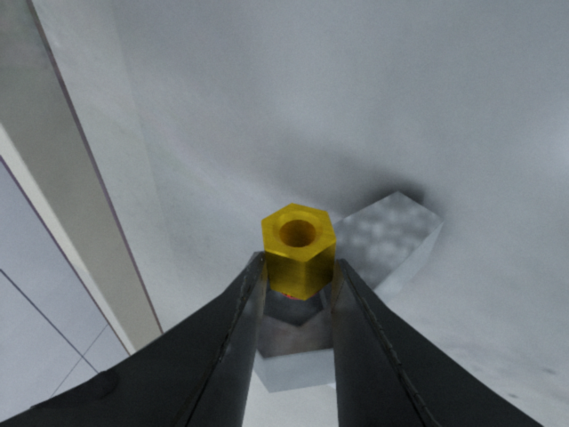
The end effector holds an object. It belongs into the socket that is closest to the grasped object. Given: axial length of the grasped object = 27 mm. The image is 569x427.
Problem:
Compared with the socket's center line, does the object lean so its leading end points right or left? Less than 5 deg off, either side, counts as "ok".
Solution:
ok
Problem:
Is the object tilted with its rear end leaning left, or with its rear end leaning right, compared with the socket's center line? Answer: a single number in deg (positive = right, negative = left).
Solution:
-1.0
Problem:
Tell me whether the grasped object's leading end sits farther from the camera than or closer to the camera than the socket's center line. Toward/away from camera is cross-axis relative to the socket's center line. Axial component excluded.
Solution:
farther
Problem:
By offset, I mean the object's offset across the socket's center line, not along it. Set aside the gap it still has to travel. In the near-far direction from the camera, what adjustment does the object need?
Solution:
Move it nearer the camera.
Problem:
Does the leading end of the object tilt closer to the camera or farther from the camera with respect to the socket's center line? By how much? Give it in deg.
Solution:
farther, 0.7 deg
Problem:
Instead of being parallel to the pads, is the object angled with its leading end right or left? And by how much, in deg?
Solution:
right, 5.0 deg
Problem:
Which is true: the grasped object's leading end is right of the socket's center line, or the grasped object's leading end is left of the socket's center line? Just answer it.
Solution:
right
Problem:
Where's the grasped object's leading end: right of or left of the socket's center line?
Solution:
right
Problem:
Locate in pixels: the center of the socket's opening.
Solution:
[292, 293]
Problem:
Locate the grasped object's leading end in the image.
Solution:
[299, 278]
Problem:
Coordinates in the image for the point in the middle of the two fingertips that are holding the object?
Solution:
[301, 251]
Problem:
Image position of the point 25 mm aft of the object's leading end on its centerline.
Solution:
[297, 233]
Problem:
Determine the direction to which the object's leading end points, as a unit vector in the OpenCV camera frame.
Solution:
[0.05, 0.71, 0.71]
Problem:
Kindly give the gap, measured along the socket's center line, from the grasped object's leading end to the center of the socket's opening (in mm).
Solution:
7 mm
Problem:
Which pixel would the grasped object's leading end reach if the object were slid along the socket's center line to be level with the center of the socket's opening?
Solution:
[299, 289]
